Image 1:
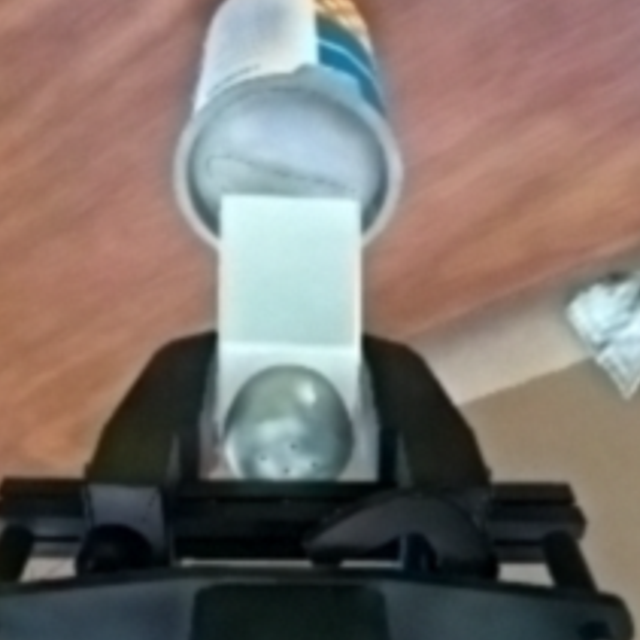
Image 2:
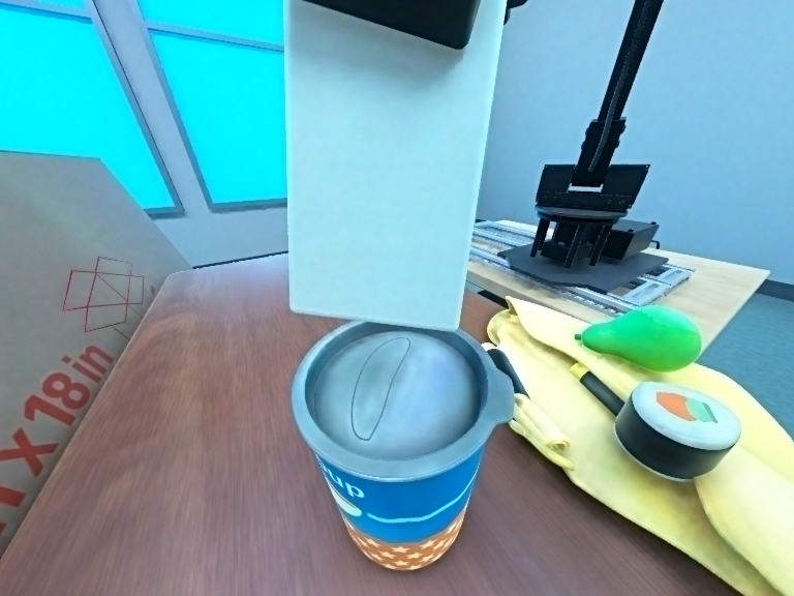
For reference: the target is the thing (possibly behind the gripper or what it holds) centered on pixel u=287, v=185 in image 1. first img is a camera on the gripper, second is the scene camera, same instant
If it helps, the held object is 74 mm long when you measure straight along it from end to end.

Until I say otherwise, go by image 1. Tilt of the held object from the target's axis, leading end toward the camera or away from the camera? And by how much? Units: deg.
7 deg away
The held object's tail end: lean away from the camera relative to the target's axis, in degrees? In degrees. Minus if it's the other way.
-7
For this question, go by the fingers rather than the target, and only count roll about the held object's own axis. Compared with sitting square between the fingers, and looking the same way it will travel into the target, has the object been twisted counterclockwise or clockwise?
clockwise
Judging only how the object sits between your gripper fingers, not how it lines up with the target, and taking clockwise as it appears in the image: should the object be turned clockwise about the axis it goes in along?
No
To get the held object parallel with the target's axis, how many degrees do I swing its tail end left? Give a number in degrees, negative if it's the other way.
0
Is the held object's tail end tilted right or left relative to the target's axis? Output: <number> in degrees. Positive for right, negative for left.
0
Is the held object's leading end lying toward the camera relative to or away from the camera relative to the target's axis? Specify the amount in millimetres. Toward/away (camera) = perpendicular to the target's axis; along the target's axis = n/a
3 mm away
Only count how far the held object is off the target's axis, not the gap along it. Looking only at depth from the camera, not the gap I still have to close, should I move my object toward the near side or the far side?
Toward the near side.
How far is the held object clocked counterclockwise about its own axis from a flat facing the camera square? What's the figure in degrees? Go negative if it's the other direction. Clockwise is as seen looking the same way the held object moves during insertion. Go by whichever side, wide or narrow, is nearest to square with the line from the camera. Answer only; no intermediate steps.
-3
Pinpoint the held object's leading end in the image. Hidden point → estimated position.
x=287, y=256
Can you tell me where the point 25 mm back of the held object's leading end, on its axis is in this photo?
x=287, y=313
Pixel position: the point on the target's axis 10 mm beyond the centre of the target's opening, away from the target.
x=287, y=205
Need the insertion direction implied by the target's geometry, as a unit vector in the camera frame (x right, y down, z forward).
[0.01, -0.70, 0.72]
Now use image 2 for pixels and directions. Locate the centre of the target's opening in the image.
x=396, y=365
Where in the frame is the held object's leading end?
x=382, y=288
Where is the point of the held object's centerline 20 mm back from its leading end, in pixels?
x=388, y=212
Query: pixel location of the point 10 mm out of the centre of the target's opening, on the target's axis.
x=395, y=342
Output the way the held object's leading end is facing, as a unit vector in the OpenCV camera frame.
[-0.09, 0.86, 0.49]
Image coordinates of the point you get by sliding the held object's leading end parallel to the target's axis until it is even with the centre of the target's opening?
x=387, y=366
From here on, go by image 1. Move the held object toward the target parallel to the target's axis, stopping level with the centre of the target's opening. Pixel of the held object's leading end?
x=288, y=193
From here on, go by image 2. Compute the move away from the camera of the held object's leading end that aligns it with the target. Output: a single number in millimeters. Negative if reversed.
0
